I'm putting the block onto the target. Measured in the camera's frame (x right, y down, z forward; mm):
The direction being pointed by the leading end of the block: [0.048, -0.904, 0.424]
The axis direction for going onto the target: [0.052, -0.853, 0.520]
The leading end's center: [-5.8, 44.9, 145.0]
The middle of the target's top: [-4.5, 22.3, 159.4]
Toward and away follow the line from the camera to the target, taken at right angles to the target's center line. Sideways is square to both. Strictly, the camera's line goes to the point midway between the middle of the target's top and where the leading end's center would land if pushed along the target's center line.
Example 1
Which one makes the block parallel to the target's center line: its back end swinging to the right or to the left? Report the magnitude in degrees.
Left, 1°

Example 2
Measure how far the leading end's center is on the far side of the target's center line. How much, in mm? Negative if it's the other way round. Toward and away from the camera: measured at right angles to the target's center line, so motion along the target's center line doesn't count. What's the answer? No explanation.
0

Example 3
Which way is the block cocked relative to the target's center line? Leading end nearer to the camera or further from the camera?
Nearer
